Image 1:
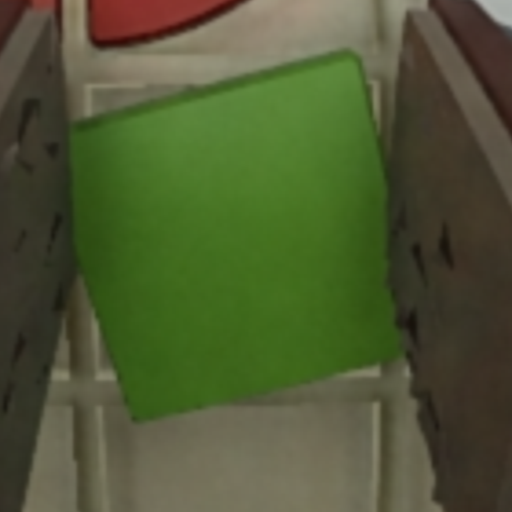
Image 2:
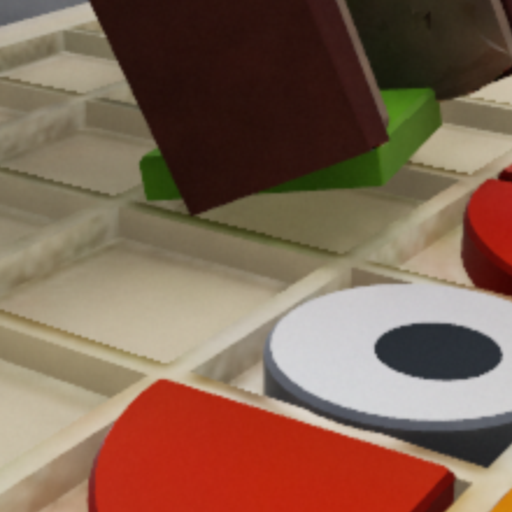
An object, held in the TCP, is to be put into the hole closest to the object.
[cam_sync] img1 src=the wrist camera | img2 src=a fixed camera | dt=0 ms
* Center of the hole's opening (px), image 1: [234, 233]
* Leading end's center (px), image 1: [238, 234]
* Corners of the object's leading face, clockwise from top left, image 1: [47, 128], [352, 46], [418, 333], [137, 403]
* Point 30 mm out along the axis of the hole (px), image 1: [240, 283]
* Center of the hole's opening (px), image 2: [300, 189]
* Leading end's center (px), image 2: [300, 160]
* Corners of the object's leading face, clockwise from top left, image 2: [144, 201], [233, 140], [443, 123], [383, 186]
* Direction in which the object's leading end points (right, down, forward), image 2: [0.15, 0.91, 0.38]
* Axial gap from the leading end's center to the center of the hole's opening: 3.5 mm
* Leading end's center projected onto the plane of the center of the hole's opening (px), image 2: [299, 190]
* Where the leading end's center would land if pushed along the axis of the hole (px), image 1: [238, 231]
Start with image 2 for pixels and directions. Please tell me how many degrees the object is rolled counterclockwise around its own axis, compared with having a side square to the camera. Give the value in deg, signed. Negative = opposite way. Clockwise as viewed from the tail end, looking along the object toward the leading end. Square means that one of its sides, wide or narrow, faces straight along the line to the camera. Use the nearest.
-21
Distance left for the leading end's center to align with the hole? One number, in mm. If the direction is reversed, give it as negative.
0.0
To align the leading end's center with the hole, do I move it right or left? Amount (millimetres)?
0.0 mm
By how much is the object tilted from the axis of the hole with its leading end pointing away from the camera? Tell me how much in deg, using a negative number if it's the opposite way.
-6
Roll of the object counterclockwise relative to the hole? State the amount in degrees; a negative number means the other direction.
14
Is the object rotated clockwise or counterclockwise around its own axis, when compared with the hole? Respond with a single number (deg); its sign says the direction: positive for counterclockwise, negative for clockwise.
14
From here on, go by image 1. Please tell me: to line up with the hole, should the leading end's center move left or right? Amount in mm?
0.3 mm left
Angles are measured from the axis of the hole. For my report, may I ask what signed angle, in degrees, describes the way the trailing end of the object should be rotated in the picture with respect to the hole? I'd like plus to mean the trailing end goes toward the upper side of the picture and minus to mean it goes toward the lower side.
+11°
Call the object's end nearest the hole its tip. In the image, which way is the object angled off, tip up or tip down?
Tip up
